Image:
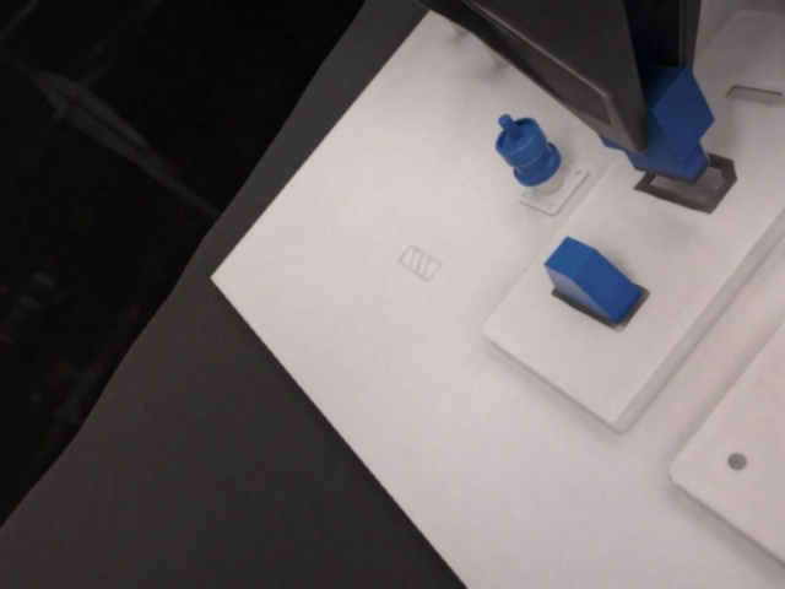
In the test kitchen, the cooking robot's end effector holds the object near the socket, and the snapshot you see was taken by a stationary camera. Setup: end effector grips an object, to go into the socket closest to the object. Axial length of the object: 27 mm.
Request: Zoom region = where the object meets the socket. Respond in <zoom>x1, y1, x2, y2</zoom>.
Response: <zoom>545, 60, 785, 300</zoom>
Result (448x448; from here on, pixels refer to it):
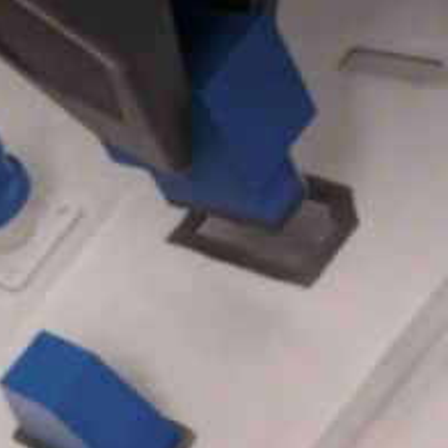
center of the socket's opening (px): (267, 219)
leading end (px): (241, 194)
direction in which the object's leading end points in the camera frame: [0.60, 0.52, 0.60]
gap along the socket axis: 16 mm
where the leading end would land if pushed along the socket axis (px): (283, 273)
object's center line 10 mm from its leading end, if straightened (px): (212, 141)
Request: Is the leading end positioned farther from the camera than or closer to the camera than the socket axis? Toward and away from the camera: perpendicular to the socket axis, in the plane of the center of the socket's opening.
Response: closer
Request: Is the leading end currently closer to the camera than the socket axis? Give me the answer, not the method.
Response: yes
